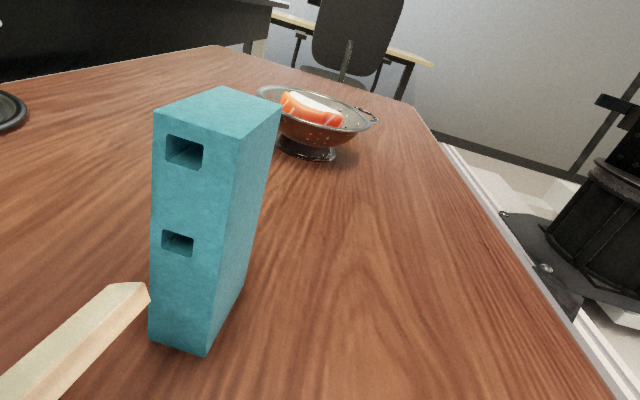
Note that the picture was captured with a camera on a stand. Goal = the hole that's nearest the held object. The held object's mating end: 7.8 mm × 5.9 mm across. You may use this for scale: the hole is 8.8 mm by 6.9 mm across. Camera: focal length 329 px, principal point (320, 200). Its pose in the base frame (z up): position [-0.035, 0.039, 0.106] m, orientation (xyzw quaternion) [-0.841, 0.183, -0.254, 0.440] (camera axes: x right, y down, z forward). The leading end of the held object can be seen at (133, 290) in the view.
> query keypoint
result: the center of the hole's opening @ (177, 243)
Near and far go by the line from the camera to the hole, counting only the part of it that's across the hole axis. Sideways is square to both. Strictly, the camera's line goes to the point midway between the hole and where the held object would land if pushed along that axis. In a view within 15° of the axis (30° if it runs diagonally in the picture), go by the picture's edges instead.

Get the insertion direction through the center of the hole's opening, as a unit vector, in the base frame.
[0.68, 0.73, 0.00]
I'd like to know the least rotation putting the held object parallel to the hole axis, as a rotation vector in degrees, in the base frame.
[3, -2, 2]
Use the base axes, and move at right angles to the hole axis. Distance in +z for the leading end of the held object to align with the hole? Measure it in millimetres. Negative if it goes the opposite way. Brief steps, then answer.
Move right ≈ -0.1 mm, along [0.64, -0.60, -0.47]
Move away from the camera ≈ 0.1 mm, along [-0.35, 0.32, -0.88]
z: -0.1 × -0.47 + 0.1 × -0.88 = 0.0 mm
=> 0.0
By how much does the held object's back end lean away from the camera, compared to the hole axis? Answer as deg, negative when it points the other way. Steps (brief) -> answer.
If it were straight, the held object would be seen about 56° from end-on
It's seen about 54° from end-on
Its back end leans 56 - 54 = 2° towards the camera, so its leading end points away from the camera
=> -2
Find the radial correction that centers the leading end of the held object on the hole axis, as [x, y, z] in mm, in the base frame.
[-0.1, 0.1, 0.0]
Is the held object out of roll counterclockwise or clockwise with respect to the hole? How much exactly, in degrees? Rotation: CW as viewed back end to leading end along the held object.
20 degrees counterclockwise
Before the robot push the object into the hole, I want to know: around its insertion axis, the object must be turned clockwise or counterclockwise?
Clockwise
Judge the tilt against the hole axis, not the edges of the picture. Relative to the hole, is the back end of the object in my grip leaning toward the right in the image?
No
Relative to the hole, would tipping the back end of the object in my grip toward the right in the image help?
Yes
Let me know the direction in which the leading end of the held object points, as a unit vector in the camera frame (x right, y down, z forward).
[0.17, -0.39, 0.90]
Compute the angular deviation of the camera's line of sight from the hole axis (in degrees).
47
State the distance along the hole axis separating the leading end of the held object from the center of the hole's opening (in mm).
17.8
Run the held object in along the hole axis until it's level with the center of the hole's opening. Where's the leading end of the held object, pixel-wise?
(177, 243)
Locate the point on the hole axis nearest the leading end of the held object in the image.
(133, 290)
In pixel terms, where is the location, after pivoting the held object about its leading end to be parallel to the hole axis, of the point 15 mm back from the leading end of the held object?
(78, 349)
